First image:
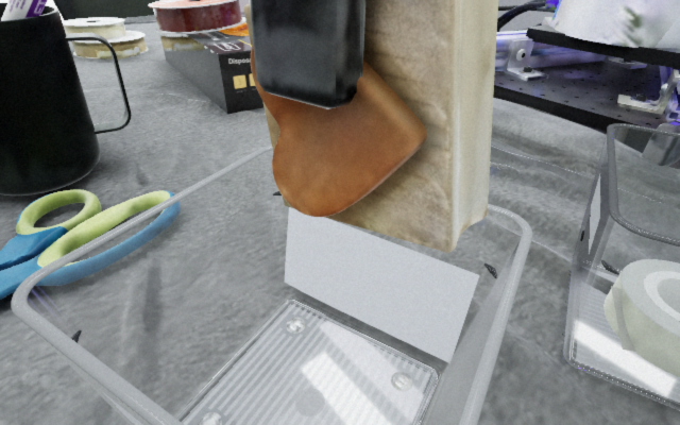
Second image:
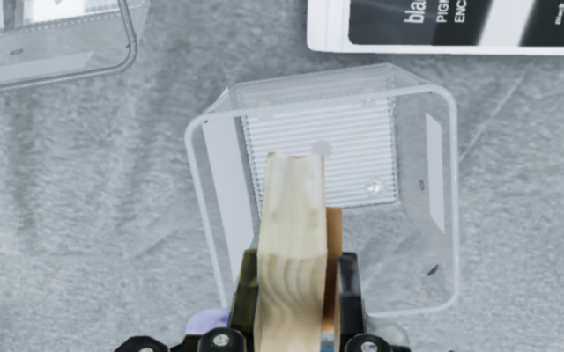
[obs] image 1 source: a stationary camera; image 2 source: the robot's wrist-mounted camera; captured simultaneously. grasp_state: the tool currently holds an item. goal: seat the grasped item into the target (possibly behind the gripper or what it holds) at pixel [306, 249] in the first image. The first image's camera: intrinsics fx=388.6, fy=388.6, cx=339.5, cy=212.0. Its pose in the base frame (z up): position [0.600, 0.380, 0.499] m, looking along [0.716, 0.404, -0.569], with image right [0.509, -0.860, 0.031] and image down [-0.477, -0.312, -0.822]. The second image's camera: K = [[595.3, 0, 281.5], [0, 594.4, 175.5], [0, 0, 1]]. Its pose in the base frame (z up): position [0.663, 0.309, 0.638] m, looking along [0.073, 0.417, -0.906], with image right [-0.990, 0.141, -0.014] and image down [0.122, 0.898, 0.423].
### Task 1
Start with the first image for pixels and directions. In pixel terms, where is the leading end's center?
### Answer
(376, 211)
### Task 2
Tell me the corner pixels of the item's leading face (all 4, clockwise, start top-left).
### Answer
(283, 207), (328, 182), (488, 215), (450, 255)
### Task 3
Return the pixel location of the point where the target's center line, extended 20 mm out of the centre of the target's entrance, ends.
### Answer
(305, 184)
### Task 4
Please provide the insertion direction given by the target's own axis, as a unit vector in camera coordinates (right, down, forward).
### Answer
[-0.03, 0.82, 0.57]
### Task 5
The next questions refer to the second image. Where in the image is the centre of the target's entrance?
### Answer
(330, 220)
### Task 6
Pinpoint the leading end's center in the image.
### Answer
(294, 207)
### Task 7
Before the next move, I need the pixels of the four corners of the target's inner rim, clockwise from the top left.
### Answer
(186, 123), (450, 88), (455, 305), (232, 328)
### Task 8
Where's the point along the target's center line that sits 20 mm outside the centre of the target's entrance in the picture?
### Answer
(333, 247)
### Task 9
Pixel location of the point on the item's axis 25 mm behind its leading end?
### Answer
(292, 254)
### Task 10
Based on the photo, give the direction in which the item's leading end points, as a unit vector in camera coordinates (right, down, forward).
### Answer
[0.04, -0.60, 0.80]
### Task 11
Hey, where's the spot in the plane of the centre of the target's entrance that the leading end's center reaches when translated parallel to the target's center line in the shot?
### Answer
(293, 195)
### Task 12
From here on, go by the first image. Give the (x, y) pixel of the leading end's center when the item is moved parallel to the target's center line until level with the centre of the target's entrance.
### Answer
(373, 241)
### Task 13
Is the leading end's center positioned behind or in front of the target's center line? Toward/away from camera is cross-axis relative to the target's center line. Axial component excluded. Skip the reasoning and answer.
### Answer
behind
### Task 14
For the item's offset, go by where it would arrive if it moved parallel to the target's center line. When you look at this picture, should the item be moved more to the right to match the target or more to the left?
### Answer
left
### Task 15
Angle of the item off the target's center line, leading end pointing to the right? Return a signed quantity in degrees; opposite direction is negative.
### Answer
+9
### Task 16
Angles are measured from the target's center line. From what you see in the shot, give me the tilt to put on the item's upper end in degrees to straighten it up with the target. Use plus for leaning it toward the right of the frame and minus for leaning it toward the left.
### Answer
9°
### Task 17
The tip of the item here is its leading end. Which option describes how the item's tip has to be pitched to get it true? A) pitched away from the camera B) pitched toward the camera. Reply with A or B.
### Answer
A
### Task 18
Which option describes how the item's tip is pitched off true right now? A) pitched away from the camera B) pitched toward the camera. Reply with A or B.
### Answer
B
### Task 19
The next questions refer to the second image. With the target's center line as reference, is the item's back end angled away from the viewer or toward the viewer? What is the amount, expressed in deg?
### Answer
12 deg away
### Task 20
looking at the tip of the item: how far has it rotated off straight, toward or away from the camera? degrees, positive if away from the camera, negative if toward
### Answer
-12°
